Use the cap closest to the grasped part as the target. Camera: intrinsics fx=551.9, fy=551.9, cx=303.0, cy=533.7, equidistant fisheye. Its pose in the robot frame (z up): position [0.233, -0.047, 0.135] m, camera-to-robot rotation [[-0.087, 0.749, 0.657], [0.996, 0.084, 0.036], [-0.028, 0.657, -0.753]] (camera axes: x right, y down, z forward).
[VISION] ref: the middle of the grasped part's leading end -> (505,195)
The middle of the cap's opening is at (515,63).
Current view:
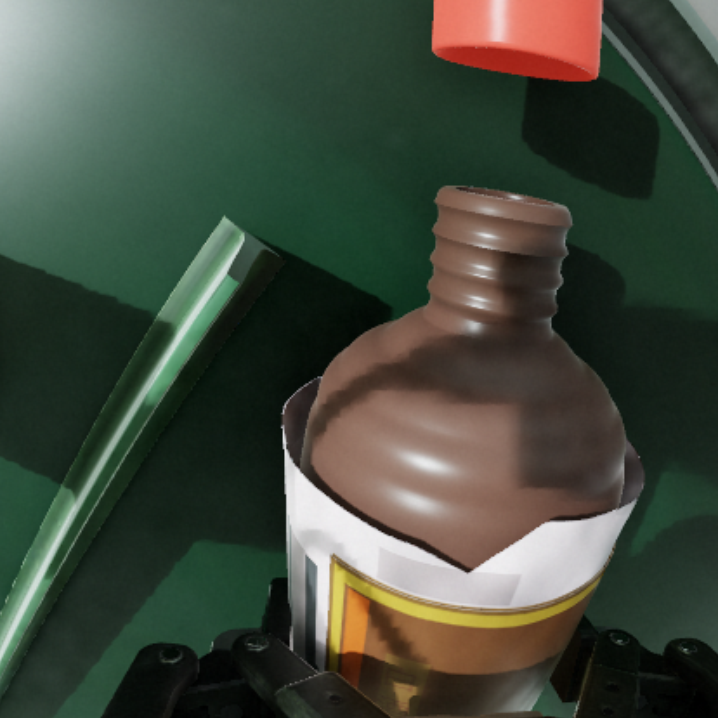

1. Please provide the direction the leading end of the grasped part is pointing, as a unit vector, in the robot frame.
[-1.00, -0.08, -0.01]

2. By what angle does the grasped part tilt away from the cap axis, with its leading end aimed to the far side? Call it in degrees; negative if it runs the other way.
0.0

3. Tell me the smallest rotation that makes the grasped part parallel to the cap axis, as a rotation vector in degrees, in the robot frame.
[0, 0, 0]

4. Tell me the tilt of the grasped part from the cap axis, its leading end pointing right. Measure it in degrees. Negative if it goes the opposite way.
-0.4

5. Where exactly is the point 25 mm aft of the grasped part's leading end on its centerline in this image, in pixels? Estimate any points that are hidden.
(488,325)

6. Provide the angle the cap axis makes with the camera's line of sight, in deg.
80.3°

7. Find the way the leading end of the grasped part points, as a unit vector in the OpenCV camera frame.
[0.00, -0.76, -0.65]

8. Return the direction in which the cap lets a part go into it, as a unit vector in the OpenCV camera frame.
[0.01, -0.76, -0.66]

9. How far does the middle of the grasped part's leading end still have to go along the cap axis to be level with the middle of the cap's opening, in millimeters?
24 mm

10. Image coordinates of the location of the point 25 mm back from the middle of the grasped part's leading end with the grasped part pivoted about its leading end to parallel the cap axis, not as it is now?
(487,325)

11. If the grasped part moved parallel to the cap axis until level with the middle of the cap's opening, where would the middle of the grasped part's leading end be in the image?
(517,63)

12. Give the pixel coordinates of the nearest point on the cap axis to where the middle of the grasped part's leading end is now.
(503,194)
